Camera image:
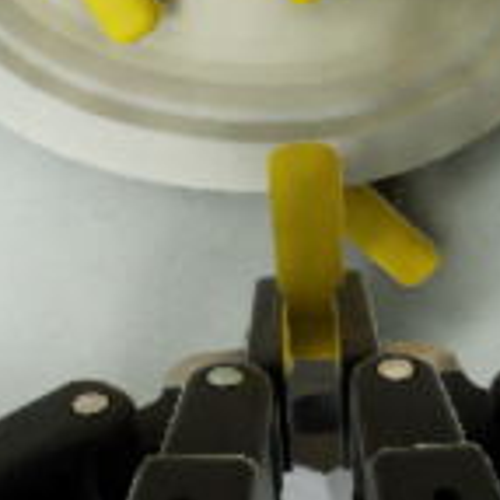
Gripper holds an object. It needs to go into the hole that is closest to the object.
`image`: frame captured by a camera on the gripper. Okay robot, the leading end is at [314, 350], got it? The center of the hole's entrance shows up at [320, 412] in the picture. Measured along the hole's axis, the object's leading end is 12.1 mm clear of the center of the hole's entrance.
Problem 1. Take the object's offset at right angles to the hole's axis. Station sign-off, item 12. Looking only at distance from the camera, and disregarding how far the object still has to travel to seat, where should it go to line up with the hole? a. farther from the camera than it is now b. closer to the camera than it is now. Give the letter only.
b
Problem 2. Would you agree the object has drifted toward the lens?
No
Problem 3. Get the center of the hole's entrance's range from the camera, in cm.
13.3 cm
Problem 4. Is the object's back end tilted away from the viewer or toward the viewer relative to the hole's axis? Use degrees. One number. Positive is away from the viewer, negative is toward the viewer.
-1
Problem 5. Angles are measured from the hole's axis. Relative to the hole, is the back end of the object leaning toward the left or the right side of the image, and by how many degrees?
Toward the right side, 4 degrees
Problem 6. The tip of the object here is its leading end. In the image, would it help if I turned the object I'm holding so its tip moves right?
Yes
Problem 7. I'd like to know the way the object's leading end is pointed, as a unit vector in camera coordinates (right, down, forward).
[0.03, 0.81, 0.58]
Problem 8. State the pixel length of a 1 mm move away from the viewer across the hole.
3.5
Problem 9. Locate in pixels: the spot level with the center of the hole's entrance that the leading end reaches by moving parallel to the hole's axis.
[320, 389]
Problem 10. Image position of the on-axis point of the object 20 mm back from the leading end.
[310, 273]
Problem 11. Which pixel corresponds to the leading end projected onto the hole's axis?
[314, 373]
